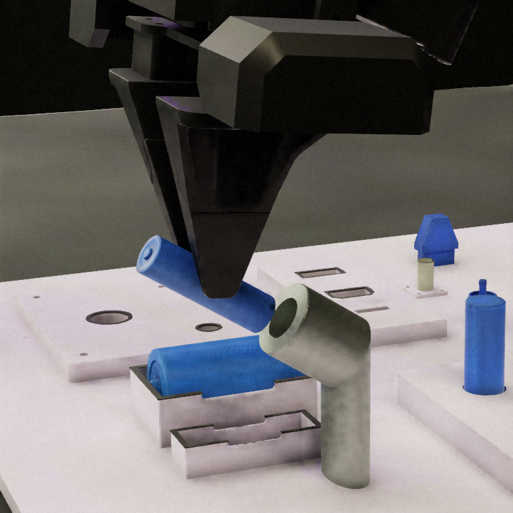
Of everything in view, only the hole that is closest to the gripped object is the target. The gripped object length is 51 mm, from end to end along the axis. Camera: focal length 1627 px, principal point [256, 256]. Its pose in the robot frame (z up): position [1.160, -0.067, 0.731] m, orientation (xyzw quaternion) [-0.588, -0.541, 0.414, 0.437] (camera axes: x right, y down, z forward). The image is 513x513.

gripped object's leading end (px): [263, 315]
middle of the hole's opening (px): [282, 317]
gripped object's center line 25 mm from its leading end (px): [207, 285]
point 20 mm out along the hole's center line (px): [238, 293]
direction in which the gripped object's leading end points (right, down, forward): [0.78, 0.43, 0.45]
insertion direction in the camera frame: [0.78, 0.44, 0.43]
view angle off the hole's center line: 62°
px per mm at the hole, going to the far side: 1.3
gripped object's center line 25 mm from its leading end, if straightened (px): [207, 284]
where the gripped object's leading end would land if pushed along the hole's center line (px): [277, 322]

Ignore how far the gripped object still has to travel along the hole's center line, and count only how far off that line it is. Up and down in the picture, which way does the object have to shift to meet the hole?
Up

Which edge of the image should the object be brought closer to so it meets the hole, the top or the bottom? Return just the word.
top

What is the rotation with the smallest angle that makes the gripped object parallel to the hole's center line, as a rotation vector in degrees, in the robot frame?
[-1, -1, -1]

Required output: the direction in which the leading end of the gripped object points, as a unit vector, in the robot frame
[-0.26, 0.80, -0.55]

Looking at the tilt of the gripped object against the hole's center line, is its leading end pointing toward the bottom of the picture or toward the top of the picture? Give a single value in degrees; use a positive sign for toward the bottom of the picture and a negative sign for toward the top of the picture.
-1

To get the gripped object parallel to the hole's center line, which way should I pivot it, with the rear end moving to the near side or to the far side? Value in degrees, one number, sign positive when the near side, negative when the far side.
-1

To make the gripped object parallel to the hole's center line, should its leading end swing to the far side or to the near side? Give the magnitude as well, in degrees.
1° to the near side

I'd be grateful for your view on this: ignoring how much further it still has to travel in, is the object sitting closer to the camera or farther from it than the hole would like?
farther

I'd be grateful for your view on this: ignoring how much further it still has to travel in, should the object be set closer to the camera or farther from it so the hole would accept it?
closer
